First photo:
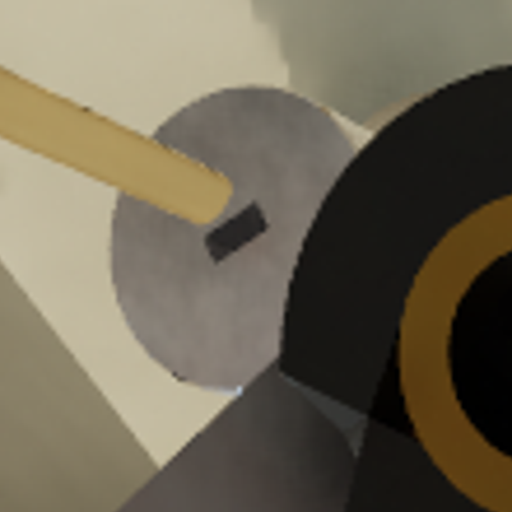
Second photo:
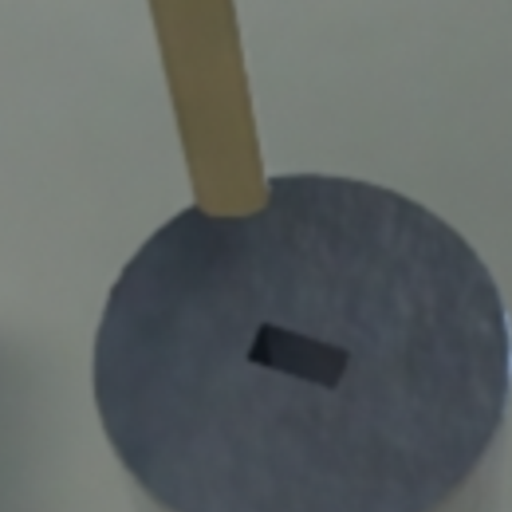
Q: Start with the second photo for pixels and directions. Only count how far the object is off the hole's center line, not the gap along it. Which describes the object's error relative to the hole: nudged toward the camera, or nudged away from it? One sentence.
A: It's nudged away from the camera.
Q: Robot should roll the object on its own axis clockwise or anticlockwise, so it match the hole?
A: clockwise
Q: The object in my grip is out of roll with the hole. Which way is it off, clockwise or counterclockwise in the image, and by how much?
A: Counterclockwise, by 25°.
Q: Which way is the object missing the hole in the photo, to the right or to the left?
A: It's missing it to the left.
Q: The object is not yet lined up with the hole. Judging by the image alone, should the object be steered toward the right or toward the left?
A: Toward the right
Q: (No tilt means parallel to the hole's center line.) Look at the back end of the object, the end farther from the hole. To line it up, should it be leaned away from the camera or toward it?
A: Toward it
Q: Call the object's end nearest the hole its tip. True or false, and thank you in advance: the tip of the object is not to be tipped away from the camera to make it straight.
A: False
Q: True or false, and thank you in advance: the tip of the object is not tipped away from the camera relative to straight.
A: True
